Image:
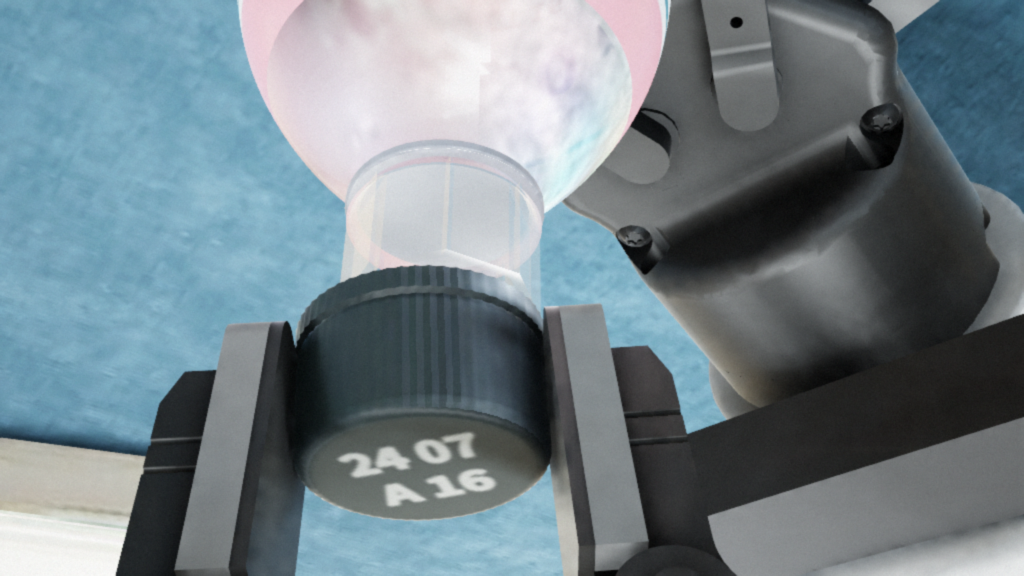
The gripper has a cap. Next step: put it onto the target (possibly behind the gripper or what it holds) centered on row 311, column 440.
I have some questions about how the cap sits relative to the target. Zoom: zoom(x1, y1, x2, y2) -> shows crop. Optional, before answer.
zoom(170, 146, 600, 576)
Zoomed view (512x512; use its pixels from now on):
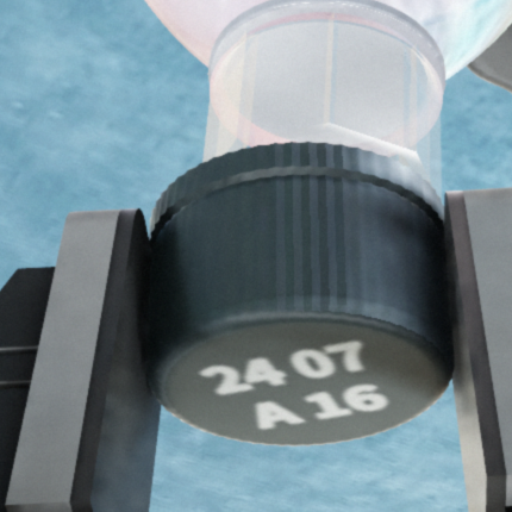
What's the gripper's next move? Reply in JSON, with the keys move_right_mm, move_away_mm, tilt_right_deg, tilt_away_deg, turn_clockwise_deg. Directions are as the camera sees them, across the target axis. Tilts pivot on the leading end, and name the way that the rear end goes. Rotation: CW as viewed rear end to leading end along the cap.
{"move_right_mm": 2.2, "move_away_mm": 0.2, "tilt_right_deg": -4, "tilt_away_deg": -1, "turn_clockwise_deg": 0}
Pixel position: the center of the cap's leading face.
(299, 227)
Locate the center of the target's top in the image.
(321, 197)
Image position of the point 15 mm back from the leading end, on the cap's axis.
(301, 354)
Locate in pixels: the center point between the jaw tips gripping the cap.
(300, 307)
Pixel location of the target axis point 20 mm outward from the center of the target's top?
(314, 362)
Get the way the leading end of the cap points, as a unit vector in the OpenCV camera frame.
[-0.06, -0.82, 0.57]
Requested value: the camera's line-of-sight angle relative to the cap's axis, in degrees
57 deg
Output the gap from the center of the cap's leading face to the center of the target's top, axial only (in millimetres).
4.1 mm
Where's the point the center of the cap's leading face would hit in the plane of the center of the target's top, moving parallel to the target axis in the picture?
(301, 195)
